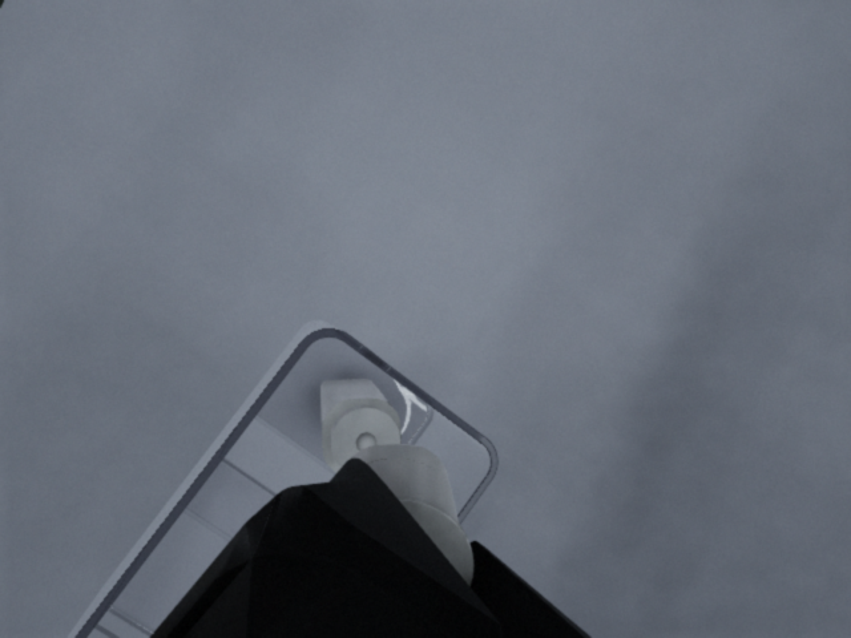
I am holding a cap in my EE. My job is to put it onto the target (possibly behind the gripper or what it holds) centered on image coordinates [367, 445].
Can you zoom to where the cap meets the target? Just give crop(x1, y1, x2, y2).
crop(300, 390, 480, 570)
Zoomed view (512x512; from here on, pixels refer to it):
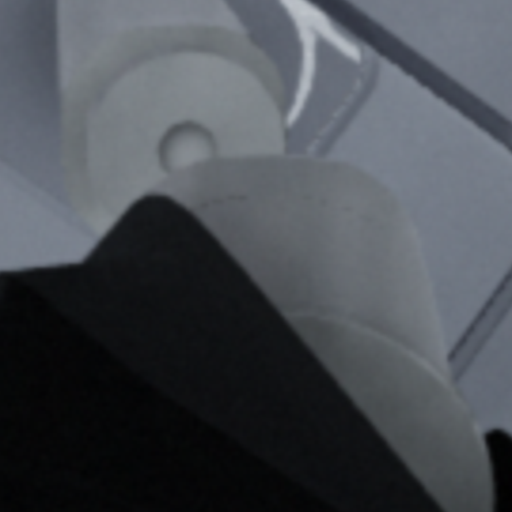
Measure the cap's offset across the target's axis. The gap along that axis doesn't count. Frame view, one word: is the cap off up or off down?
down
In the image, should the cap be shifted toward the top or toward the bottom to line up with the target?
Toward the top
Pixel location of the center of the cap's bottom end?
(267, 296)
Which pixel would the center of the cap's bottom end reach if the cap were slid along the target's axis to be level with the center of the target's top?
(207, 174)
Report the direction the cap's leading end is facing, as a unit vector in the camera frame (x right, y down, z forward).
[-0.06, -0.25, 0.97]
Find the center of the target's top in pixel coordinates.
(190, 158)
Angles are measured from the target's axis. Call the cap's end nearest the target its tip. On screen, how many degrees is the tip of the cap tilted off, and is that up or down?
13°, up
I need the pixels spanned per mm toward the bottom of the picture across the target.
10.5
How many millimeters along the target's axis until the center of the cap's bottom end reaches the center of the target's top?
Unclear when looking along the axis: about 29 to 48 mm. A look from the side would settle it.
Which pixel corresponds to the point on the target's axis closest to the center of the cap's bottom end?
(245, 275)
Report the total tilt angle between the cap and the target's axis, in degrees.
15°
